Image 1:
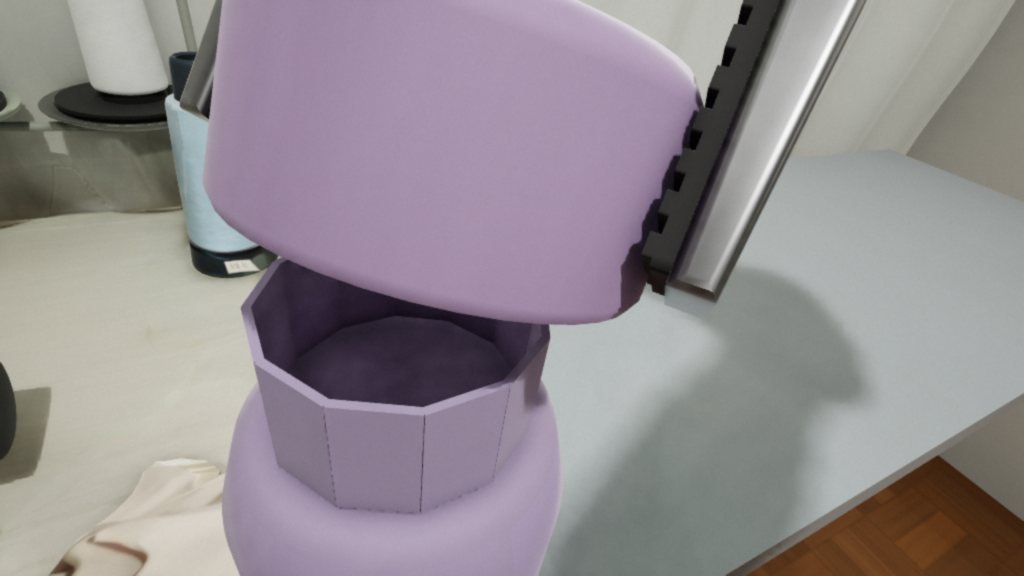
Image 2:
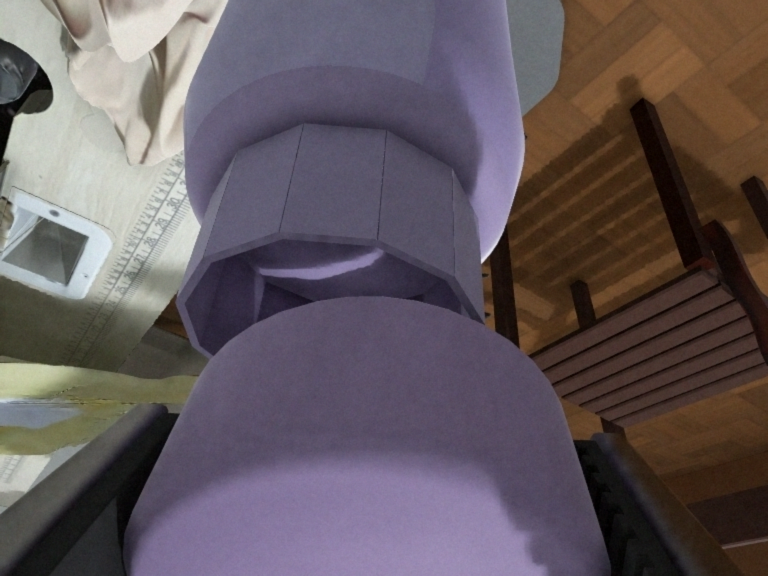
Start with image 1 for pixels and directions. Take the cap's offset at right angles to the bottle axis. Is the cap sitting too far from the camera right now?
No
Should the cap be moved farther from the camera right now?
Yes
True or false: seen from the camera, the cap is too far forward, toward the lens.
True
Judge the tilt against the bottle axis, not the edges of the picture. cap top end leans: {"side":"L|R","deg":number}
{"side":"R","deg":12}
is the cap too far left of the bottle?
no
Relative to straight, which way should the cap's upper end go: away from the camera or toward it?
Its upper end should go toward the camera.
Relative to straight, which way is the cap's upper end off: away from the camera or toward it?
Its upper end is off away from the camera.
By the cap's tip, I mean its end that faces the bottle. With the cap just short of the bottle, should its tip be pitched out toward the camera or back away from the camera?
Back away from the camera
